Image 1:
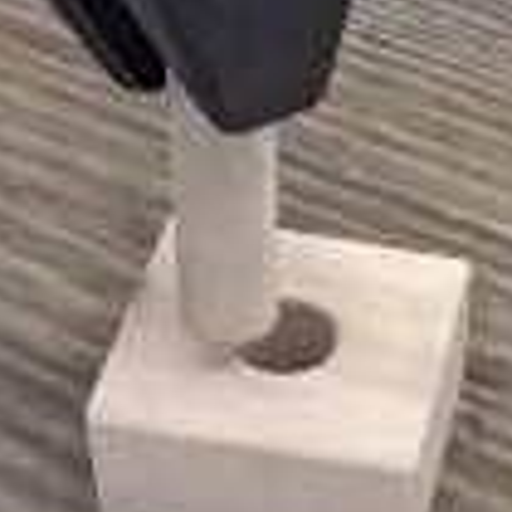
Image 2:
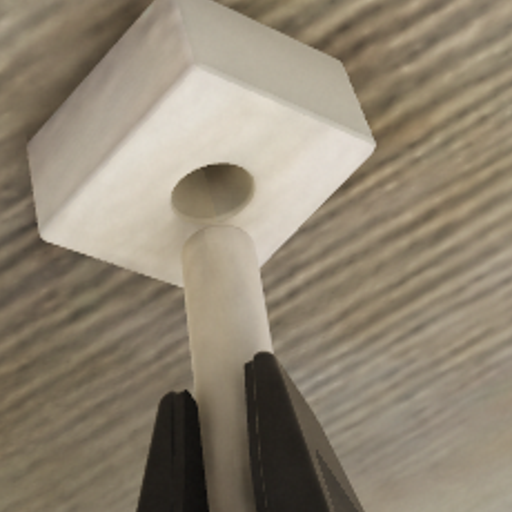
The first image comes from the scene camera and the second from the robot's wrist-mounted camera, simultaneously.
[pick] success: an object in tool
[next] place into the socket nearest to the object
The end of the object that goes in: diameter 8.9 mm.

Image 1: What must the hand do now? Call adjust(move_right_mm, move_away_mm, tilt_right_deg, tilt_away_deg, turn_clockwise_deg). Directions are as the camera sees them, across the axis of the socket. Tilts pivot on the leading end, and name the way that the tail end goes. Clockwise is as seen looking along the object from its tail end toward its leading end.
adjust(5.0, 1.8, -1, -7, 0)
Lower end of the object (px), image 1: [228, 319]
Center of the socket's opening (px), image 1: [283, 332]
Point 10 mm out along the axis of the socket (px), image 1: [281, 249]
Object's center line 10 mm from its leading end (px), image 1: [225, 224]
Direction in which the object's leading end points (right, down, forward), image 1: [-0.05, 0.69, 0.72]
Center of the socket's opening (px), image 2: [213, 196]
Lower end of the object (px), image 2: [217, 249]
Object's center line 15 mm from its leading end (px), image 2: [233, 352]
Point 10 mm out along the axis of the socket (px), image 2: [231, 263]
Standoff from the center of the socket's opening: 3.5 mm
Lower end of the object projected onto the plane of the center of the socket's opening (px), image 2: [211, 226]
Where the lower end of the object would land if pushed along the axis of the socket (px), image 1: [230, 348]
